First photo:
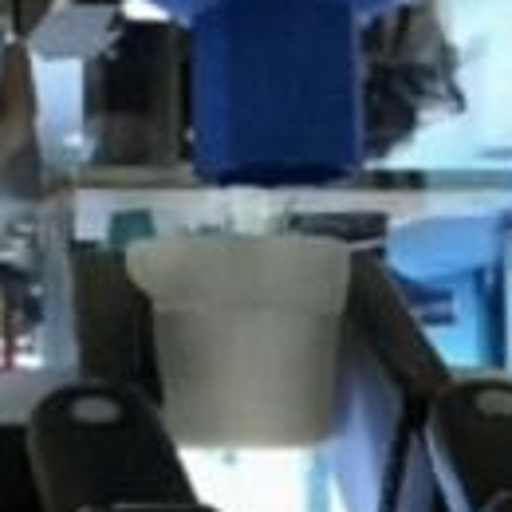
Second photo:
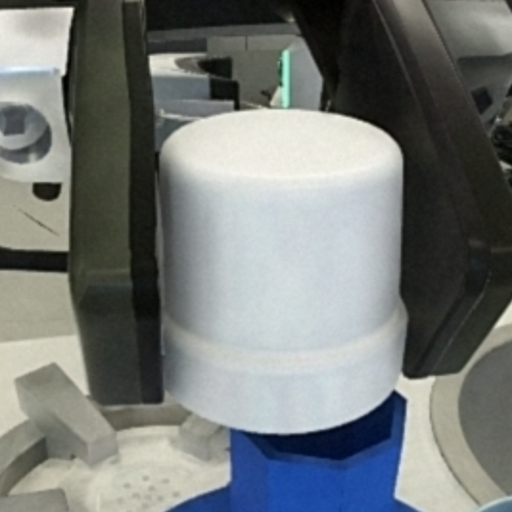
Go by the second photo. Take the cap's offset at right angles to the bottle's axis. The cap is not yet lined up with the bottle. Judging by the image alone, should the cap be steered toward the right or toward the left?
Toward the right
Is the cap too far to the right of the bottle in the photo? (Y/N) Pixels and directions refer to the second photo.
N
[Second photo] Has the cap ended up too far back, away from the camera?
No
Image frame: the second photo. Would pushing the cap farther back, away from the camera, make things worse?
No
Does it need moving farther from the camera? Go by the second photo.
Yes.
